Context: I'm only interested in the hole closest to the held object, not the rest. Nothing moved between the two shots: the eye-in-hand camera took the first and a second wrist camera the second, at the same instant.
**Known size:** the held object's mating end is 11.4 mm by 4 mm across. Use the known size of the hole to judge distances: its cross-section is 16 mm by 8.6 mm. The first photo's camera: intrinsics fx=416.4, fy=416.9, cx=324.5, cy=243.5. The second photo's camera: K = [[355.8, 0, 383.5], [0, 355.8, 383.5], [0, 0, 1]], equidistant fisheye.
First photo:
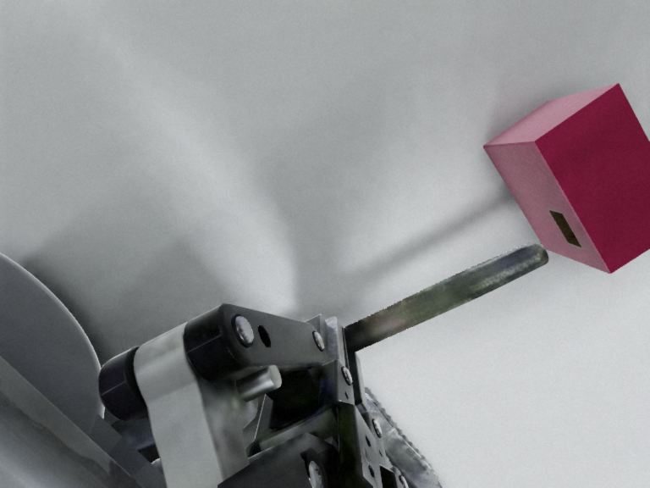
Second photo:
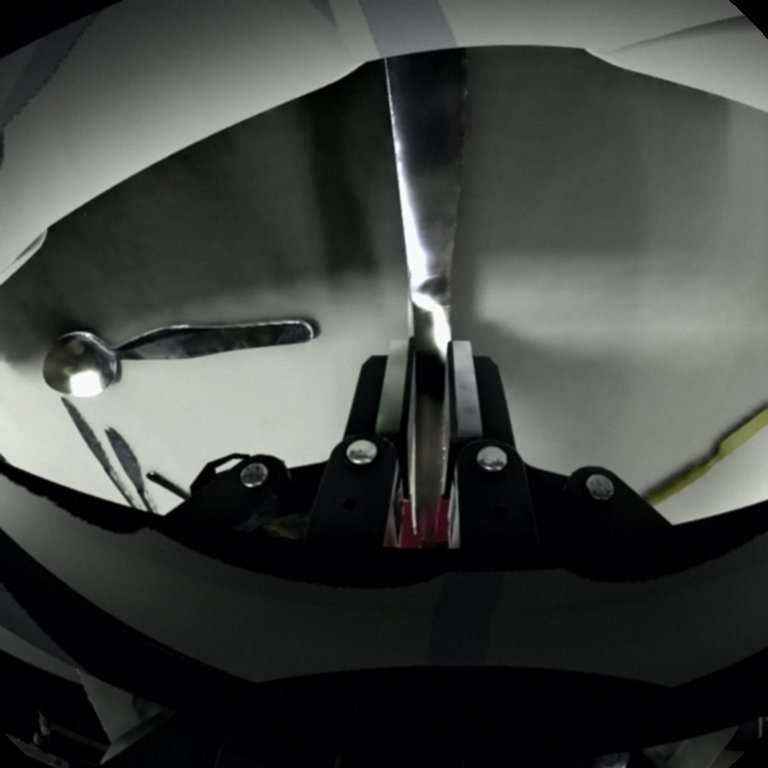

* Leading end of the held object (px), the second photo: [424, 537]
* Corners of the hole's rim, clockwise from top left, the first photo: [548, 209], [561, 212], [582, 248], [568, 243]

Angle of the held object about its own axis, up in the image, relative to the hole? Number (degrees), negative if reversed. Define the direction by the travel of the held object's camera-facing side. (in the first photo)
26
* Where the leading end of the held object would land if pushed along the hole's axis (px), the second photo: [427, 545]
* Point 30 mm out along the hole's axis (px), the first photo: [496, 273]

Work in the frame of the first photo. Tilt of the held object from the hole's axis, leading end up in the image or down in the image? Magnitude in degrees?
9° down

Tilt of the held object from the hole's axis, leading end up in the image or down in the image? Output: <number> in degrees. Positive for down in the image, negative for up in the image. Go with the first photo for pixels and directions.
9
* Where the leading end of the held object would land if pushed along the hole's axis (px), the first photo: [565, 235]
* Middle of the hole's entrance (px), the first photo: [565, 228]
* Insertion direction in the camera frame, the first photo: [0.82, -0.57, -0.09]
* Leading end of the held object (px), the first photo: [544, 250]
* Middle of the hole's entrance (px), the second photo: [435, 549]
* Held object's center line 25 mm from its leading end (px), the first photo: [482, 278]

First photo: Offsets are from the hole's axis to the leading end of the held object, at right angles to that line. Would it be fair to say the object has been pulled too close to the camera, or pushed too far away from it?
pushed

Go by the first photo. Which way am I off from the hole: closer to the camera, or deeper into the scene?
Deeper into the scene.

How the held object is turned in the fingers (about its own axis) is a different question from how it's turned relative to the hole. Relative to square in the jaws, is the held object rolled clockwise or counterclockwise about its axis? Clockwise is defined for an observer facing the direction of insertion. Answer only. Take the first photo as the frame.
Counterclockwise
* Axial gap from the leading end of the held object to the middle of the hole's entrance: 9.6 mm

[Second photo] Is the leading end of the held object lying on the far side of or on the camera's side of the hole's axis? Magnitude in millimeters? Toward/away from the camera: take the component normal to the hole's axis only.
3.5 mm to the far side

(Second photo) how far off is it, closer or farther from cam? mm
farther, 3.5 mm
